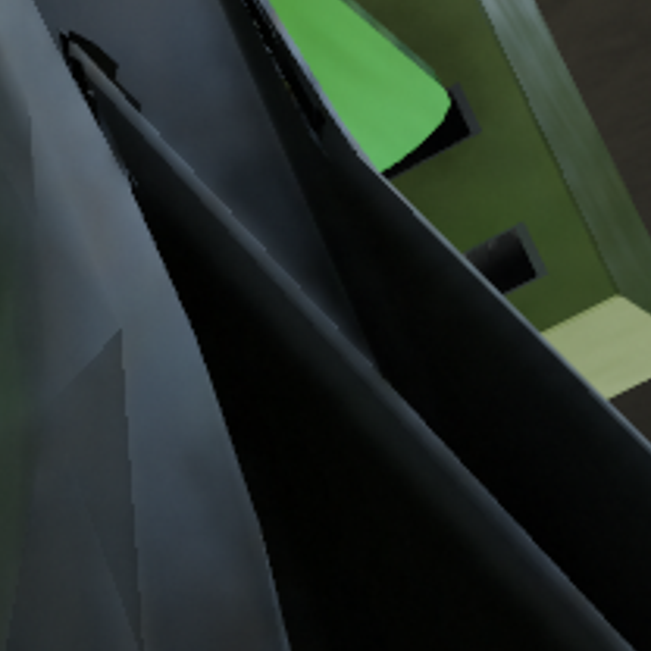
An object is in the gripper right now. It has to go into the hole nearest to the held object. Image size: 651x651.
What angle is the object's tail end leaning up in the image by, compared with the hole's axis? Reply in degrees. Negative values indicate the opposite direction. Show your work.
Leading end at (391, 151)
10 mm back along its center line: (333, 105)
If it were straight, that would be at (336, 115)
The difference has a component of 10.7 px up in the image
At about 15.2 px/mm, that's 10.7 / 15.2 = 0.7 mm
Its tail end leans asin(0.7 / 10) = 4° that way, so its leading end points down in the image
So: +4
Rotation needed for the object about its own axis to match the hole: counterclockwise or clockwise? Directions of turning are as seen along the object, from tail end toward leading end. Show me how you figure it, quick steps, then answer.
Across its leading end, its midline runs from (337, 188) to (445, 113)
Matched to the hole, that would run from (334, 181) to (449, 120)
So it's rolled about 7° counterclockwise
So: clockwise
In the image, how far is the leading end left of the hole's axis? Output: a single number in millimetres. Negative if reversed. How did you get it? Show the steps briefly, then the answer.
Leading end at (391, 151), hole at (375, 158)
Gap along the axis ≈ 4.5 mm
Pushed straight in, it lands at (414, 165)
Its miss has a component of 38.6 px right
Scale that way ≈ 13.69 px/mm
Offset = 38.6 / 13.69 = 2.8 mm
So: -2.8
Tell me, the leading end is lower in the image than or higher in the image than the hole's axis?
lower
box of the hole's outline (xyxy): [282, 89, 471, 225]
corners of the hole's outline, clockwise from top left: (282, 180), (450, 89), (471, 134), (301, 225)
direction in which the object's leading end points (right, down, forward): [0.44, 0.32, 0.84]
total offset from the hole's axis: 2.9 mm
